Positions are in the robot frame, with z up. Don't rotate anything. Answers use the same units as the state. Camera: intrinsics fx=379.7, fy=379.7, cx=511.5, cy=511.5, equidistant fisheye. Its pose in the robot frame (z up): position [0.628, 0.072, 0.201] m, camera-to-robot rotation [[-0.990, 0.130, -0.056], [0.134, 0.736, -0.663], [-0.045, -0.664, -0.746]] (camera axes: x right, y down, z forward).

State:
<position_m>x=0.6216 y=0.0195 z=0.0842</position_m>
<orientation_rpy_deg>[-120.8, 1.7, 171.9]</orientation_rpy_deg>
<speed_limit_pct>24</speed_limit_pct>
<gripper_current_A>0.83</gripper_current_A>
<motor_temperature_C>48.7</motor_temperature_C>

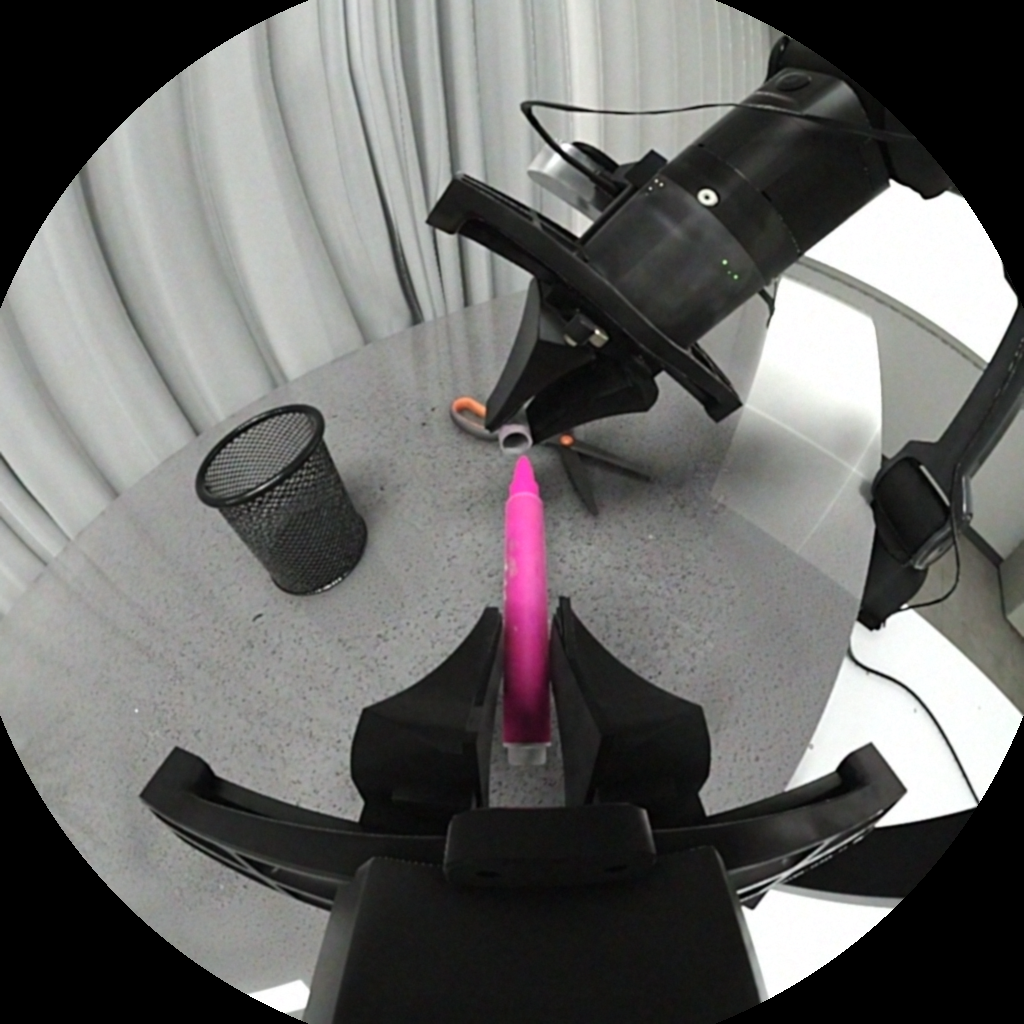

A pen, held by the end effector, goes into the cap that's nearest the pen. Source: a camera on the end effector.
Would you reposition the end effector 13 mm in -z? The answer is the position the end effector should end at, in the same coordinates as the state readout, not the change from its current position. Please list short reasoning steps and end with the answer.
Now at x=0.6216 y=0.0195 z=0.0842
Move by x=0.0000 y=0.0000 z=-0.0130
x: 0.6216 + 0.0000 = 0.6216
y: 0.0195 + 0.0000 = 0.0195
z: 0.0842 - 0.0130 = 0.0712
Final answer: x=0.6216 y=0.0195 z=0.0712
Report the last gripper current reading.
0.83 A
